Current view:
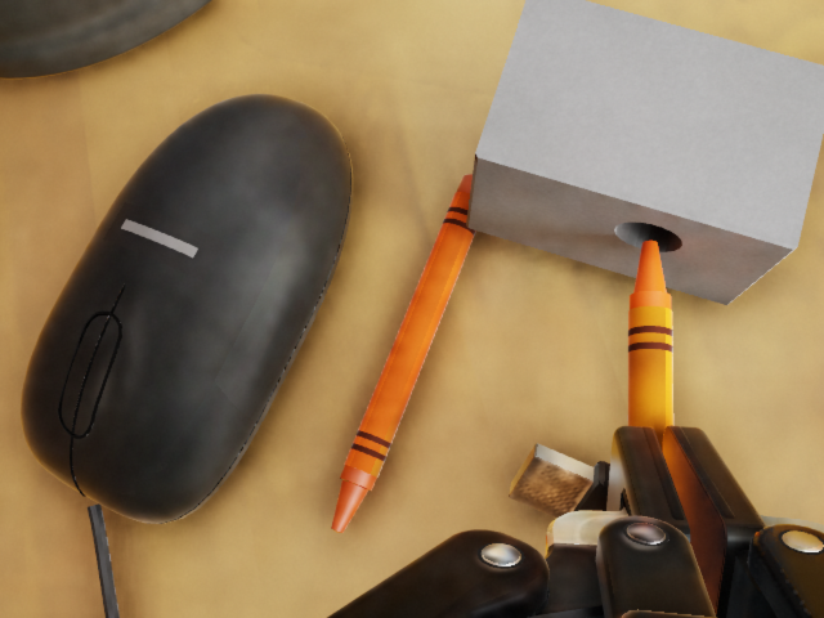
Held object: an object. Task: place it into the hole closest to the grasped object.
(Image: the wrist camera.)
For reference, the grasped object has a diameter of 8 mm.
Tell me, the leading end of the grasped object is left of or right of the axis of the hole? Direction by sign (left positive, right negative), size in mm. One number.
-1

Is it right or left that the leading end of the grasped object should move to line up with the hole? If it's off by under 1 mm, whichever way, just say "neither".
neither

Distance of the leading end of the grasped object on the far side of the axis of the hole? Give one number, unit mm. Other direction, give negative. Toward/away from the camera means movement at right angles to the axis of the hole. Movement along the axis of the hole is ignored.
1

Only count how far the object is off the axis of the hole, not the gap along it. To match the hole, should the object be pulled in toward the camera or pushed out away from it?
Pulled in

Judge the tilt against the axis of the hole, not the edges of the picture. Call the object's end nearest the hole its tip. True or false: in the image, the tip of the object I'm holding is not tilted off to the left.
False

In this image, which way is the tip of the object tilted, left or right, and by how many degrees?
Left, 14.1 degrees
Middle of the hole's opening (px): x=648, y=237
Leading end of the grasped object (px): x=649, y=241
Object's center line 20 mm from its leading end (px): x=650, y=343
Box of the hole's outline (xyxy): [614, 222, 682, 251]
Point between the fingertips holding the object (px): x=650, y=474
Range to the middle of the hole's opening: 17.9 cm

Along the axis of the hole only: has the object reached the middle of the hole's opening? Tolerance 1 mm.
Yes
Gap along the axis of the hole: 0 mm
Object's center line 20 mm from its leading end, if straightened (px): x=623, y=338
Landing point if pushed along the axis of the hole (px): x=649, y=240
